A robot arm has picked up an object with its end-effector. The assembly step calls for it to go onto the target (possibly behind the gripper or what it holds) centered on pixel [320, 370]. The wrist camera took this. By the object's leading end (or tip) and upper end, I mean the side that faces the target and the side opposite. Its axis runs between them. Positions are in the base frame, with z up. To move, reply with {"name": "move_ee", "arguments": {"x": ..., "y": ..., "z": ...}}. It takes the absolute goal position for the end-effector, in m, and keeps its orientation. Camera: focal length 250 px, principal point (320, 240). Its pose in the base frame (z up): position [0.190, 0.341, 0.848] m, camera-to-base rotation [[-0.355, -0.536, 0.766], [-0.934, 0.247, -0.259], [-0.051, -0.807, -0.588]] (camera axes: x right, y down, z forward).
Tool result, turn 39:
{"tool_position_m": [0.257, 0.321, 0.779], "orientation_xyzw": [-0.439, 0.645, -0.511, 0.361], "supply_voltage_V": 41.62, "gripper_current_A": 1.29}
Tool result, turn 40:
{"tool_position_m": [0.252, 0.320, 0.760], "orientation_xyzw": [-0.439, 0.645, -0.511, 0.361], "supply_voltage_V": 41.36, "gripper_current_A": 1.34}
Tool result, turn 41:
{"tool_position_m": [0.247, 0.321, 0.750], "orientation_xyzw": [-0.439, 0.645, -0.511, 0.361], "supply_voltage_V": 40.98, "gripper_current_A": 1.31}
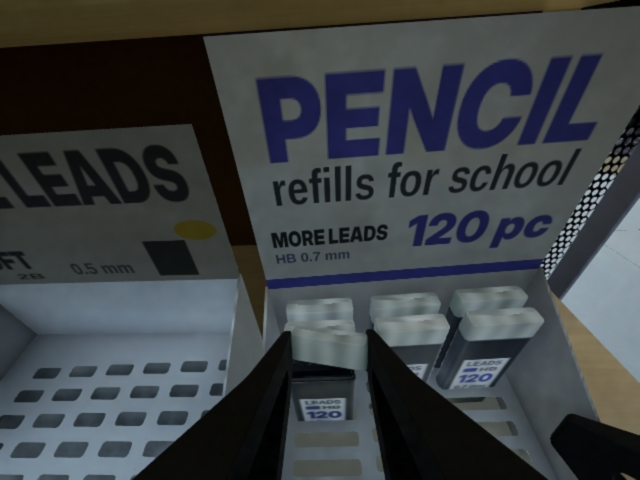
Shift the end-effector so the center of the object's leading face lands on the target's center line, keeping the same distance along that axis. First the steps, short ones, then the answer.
Now at [0.247, 0.321, 0.750]
Move by [0.003, 0.004, 0.000]
x: 0.247 + 0.003 = 0.250
y: 0.321 + 0.004 = 0.325
z: 0.750 + 0.000 = 0.750
Answer: {"name": "move_ee", "arguments": {"x": 0.250, "y": 0.325, "z": 0.750}}
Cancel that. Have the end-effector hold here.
{"name": "move_ee", "arguments": {"x": 0.247, "y": 0.321, "z": 0.750}}
